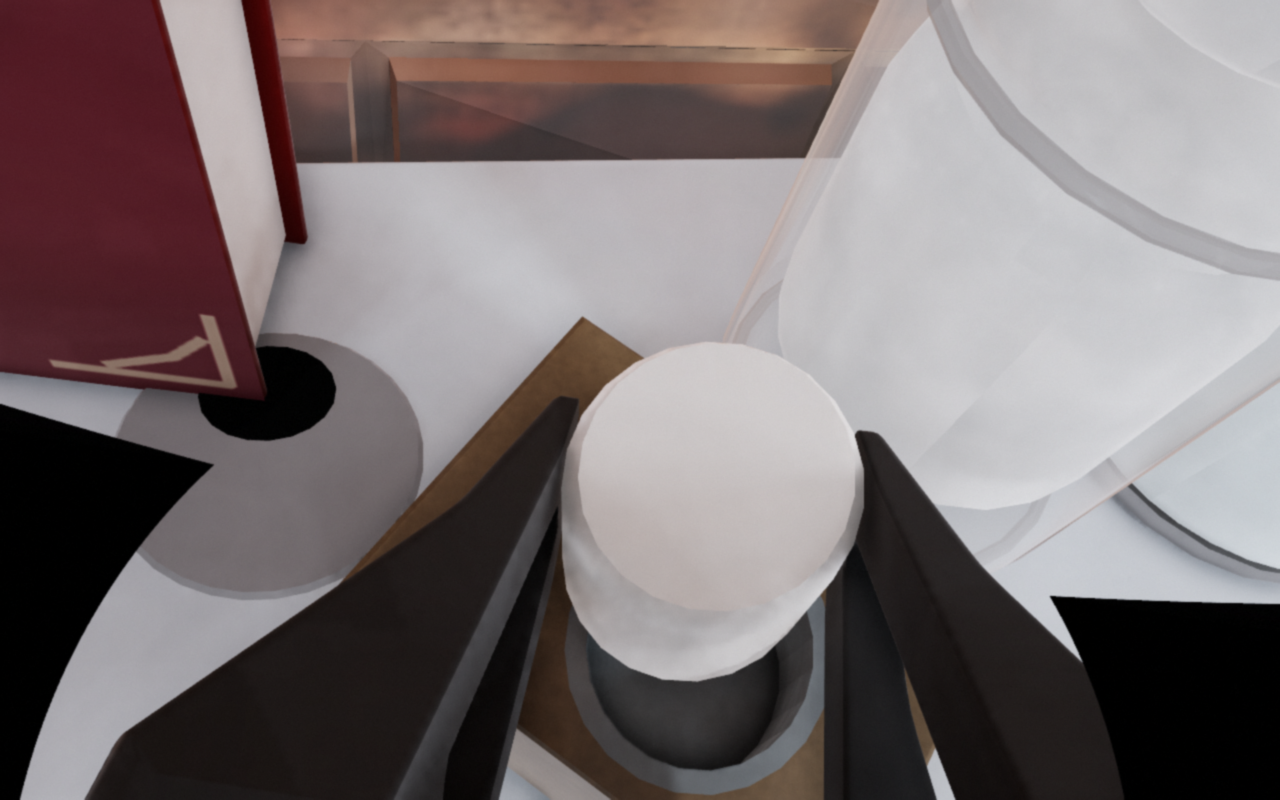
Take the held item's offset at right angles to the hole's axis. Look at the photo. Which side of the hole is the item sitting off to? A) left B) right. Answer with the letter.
A
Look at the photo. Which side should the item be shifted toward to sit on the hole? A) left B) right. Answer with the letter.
B
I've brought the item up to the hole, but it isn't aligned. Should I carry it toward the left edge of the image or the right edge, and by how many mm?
The right edge, 6.7 mm
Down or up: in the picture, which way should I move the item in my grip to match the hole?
down
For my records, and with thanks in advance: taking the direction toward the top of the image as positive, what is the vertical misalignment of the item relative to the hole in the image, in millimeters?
+7.8 mm
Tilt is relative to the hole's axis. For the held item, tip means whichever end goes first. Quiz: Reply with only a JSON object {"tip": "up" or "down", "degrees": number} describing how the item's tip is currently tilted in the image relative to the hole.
{"tip": "up", "degrees": 3}
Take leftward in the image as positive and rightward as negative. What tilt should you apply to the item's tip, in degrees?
8°
